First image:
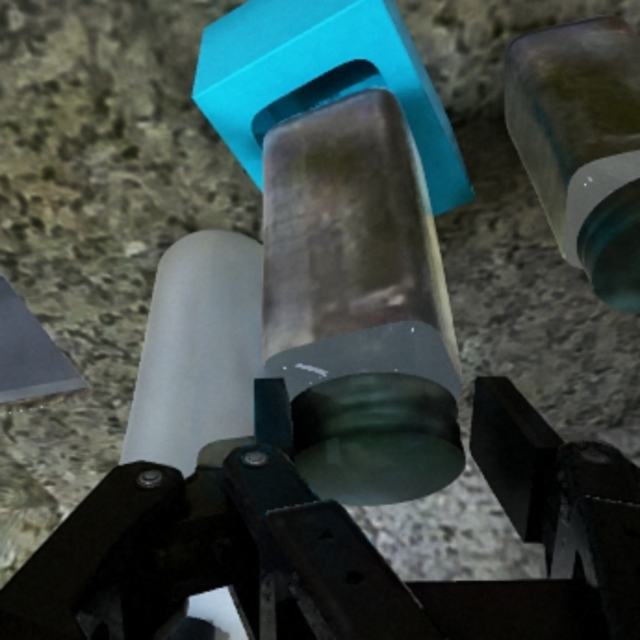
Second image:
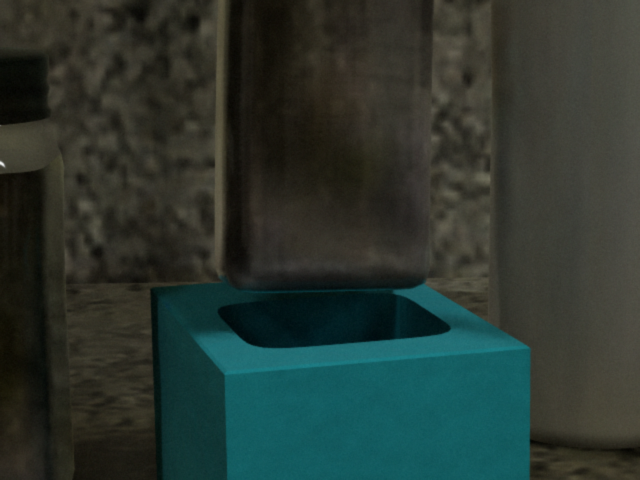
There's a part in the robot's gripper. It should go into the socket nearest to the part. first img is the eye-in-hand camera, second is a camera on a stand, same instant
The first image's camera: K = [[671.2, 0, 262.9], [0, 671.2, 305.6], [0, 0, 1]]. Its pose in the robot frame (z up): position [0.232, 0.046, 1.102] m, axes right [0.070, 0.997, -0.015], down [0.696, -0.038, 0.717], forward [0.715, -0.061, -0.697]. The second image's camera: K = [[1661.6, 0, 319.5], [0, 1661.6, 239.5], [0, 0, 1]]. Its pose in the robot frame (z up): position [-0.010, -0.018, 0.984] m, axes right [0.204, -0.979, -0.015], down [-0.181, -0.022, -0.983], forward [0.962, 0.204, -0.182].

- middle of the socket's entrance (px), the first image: [335, 140]
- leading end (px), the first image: [344, 152]
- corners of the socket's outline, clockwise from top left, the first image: [240, 119], [369, 48], [426, 159], [307, 214]
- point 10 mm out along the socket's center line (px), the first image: [336, 156]
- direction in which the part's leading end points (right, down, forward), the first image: [-0.02, -0.80, 0.60]
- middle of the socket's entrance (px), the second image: [330, 318]
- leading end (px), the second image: [319, 284]
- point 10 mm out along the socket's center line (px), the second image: [330, 277]
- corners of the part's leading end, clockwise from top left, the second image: [212, 279], [394, 275], [435, 289], [232, 294]
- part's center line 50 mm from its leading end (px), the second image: [316, 69]
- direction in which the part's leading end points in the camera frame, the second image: [0.01, 1.00, 0.05]
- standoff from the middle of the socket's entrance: 0.008 m
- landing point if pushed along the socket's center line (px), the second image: [319, 318]
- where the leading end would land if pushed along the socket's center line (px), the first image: [342, 139]
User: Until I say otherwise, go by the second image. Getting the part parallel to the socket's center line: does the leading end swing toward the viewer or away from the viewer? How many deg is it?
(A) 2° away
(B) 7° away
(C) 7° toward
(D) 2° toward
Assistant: B
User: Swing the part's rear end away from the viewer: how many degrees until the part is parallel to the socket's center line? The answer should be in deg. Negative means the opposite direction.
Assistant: -7
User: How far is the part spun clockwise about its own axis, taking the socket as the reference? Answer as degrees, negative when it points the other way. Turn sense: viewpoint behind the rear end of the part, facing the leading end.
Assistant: 6
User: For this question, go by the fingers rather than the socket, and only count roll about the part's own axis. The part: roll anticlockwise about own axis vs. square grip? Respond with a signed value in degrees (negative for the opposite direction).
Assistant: 26
